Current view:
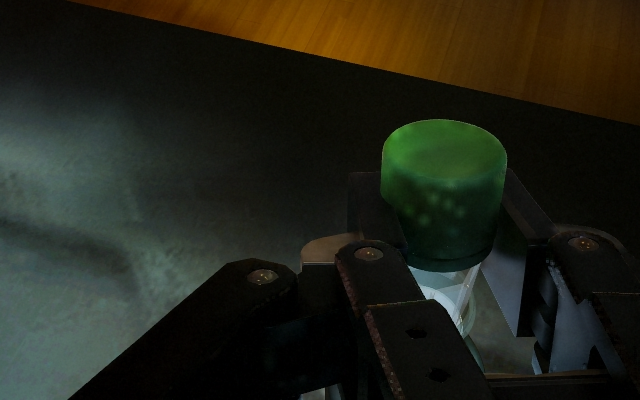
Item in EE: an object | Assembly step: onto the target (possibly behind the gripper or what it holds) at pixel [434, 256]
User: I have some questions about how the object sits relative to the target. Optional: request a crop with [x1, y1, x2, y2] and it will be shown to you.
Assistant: [300, 110, 570, 380]
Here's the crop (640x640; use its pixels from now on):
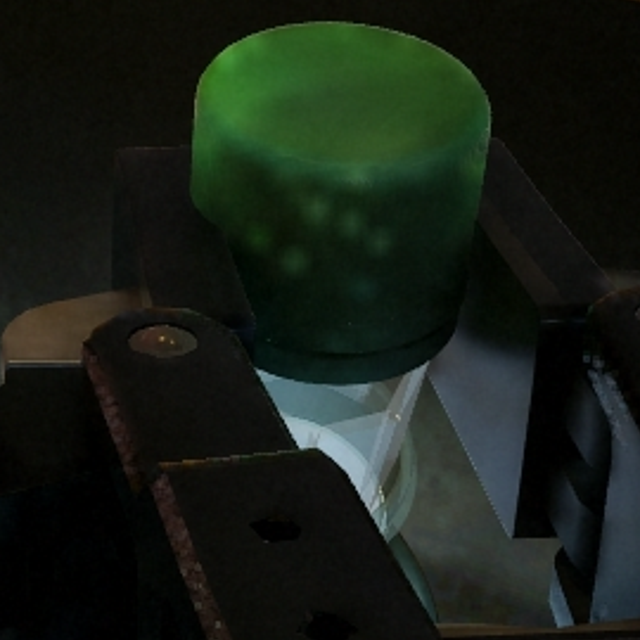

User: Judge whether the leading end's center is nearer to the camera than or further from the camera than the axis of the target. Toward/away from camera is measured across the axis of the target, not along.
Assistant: Further

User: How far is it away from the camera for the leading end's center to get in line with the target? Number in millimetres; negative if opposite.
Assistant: -1.6

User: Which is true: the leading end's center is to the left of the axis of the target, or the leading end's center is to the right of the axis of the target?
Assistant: Left

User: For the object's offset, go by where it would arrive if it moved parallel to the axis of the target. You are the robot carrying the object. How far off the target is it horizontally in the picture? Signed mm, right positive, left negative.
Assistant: -0.8 mm

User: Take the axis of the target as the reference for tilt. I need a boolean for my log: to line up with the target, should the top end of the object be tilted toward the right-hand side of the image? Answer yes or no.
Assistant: yes

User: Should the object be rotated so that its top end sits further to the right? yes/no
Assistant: yes

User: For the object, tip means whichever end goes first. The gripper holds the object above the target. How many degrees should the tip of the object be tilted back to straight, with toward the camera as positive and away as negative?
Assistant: -16°

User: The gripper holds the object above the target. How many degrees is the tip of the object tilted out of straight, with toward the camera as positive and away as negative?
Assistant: +16°
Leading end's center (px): (322, 298)
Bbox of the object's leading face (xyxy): [188, 219, 459, 387]
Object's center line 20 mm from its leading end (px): (341, 117)
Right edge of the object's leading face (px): (458, 320)
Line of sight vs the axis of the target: 34 deg
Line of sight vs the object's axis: 52 deg
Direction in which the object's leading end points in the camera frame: [0.01, 0.81, 0.59]
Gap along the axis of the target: 5.6 mm
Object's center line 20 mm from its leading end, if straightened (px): (354, 162)
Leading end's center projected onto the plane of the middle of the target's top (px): (314, 331)
